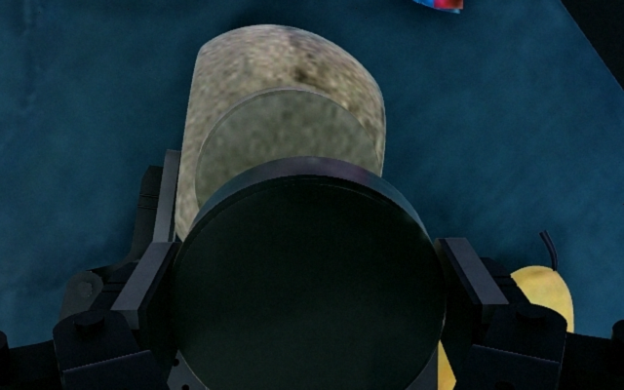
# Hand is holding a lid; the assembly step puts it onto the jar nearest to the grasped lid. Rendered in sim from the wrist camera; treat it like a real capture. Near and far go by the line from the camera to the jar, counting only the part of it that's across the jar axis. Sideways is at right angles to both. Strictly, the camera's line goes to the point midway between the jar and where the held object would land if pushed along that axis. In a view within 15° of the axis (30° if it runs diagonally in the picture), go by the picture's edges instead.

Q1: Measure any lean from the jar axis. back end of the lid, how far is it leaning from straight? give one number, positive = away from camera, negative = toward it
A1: +2°

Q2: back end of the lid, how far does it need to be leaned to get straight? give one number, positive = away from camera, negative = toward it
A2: -2°

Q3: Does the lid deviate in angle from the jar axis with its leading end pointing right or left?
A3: Right

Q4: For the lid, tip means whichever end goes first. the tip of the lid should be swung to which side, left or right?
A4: left

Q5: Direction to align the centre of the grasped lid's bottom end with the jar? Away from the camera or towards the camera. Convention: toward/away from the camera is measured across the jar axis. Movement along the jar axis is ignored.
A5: Towards

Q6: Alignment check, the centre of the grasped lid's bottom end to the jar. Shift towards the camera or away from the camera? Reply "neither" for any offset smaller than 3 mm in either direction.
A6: Towards
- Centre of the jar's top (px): (289, 184)
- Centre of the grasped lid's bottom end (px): (307, 275)
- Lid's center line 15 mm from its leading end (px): (307, 305)
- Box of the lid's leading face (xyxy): [181, 155, 432, 383]
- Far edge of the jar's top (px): (321, 267)
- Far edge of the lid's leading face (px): (348, 377)
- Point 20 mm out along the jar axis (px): (296, 200)
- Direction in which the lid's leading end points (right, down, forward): [-0.01, -0.31, 0.95]

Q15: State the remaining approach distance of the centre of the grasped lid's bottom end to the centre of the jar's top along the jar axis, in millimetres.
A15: Unclear from nearly end-on: roughly 30 to 50 mm. A side view would settle it.
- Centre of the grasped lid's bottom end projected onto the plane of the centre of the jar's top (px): (292, 232)
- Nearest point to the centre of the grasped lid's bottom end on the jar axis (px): (304, 217)
